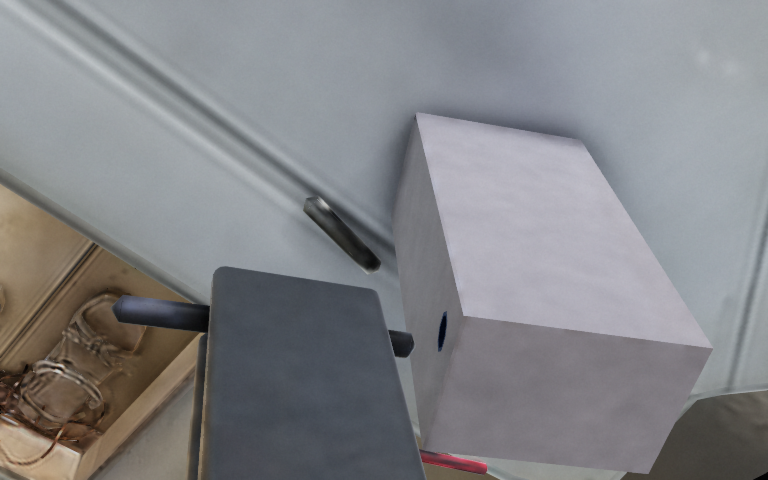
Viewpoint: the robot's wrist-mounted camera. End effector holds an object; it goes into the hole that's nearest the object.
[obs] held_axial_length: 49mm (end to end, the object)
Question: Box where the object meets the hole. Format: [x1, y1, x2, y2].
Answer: [370, 300, 500, 430]
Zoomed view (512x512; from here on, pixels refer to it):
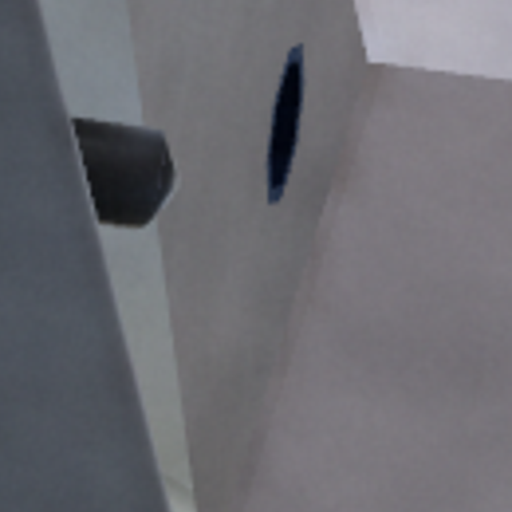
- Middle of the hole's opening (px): [285, 124]
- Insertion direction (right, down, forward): [0.98, 0.14, 0.16]
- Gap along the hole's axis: 5.9 mm
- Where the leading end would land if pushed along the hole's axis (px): [318, 200]
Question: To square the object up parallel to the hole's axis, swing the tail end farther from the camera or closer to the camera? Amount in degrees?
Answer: Farther, 7°
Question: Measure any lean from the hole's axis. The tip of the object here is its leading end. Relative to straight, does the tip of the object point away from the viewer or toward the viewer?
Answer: away
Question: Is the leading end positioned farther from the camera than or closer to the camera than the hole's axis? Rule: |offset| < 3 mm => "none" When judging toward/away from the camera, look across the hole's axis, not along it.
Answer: Closer
